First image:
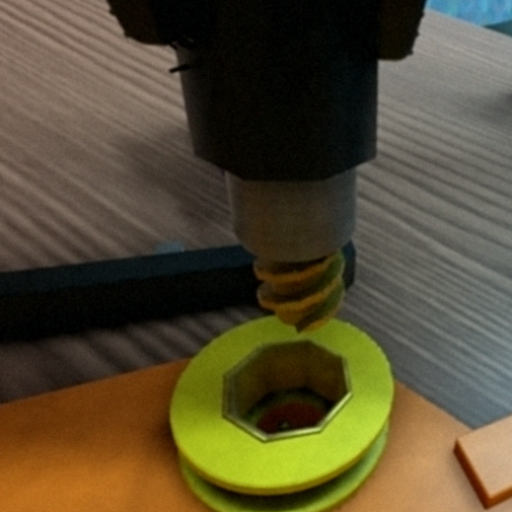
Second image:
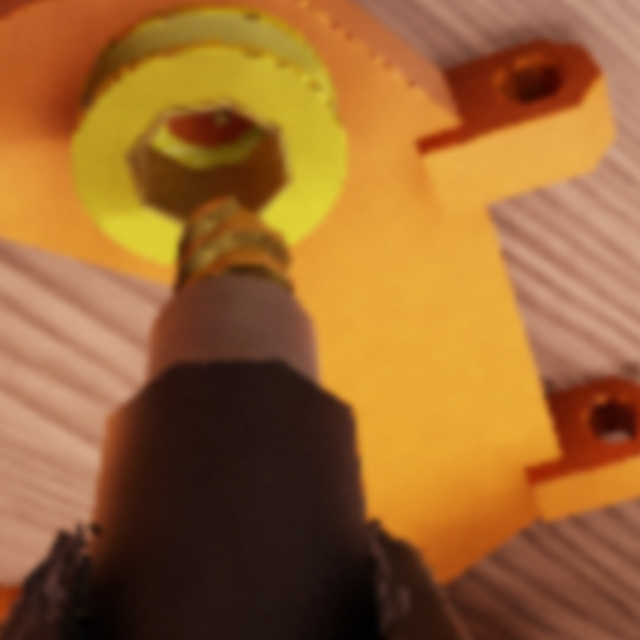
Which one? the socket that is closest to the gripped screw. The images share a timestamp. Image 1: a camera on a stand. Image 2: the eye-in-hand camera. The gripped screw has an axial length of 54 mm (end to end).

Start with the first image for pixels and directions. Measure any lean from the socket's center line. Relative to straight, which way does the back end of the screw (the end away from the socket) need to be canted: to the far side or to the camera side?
Camera side

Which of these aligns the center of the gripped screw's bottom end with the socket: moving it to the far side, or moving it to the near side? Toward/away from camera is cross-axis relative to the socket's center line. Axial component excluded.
Near side

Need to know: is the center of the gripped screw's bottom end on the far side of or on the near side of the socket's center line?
Far side

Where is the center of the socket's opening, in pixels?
(288,384)

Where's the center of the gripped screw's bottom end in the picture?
(303,309)

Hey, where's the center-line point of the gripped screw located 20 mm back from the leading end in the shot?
(295,196)

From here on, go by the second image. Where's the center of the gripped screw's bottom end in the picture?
(233,235)

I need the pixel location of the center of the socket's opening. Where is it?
(210,170)

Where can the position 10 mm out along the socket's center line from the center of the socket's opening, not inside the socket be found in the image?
(213,224)

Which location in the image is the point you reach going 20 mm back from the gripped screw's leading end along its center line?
(233,374)

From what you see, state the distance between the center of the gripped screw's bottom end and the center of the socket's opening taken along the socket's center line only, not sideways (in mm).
15

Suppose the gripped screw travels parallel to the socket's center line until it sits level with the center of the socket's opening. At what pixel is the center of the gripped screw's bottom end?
(228,155)

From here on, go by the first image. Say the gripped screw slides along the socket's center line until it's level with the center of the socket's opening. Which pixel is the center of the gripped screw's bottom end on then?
(303,372)
